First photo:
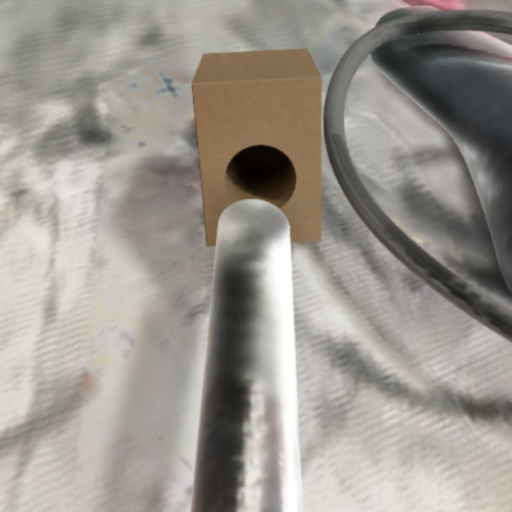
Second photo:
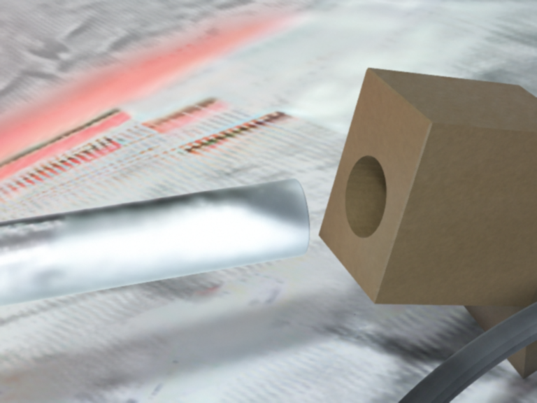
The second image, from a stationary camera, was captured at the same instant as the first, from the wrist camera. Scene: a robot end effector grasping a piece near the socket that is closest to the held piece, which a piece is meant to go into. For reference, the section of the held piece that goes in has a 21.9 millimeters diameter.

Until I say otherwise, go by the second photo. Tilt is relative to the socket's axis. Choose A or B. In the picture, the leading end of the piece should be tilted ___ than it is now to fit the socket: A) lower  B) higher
A
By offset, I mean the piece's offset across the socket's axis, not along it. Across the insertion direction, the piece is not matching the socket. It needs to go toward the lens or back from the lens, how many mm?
Toward the lens, 6.1 mm.
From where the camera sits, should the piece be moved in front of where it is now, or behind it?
in front
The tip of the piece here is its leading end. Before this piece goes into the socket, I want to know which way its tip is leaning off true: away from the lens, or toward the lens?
Toward the lens
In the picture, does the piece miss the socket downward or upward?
It misses downward in the picture.
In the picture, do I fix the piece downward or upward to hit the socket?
Fix it upward in the picture.
